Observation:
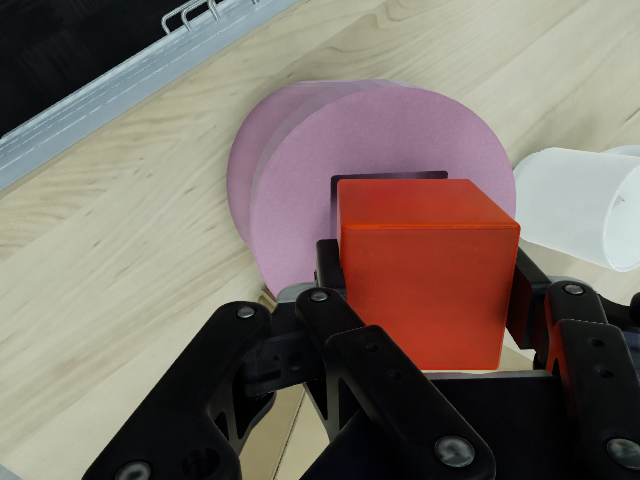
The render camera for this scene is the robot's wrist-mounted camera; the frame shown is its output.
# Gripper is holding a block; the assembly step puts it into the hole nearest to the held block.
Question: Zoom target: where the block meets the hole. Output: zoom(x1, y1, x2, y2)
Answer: zoom(260, 90, 540, 370)
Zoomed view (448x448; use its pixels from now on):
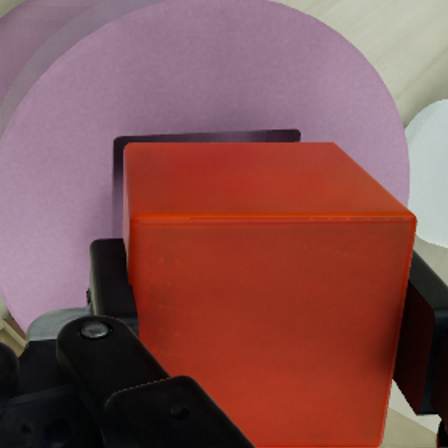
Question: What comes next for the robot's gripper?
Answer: Swing the block's tail end 8.3° right and 2.1° down in the image, pivoting on its leading end. Move the block 2.5 mm right and 7.1 mm down in the image. Then push it straight in.
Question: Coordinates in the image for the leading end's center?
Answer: (224, 239)
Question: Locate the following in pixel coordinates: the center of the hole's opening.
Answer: (203, 220)
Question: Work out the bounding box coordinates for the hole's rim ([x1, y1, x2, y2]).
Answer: [111, 128, 301, 307]
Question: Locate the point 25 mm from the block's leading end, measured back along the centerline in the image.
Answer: (239, 281)
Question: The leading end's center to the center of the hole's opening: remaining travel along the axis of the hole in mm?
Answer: 29.2 mm
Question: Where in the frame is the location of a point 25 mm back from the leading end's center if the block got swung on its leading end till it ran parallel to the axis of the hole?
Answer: (255, 284)
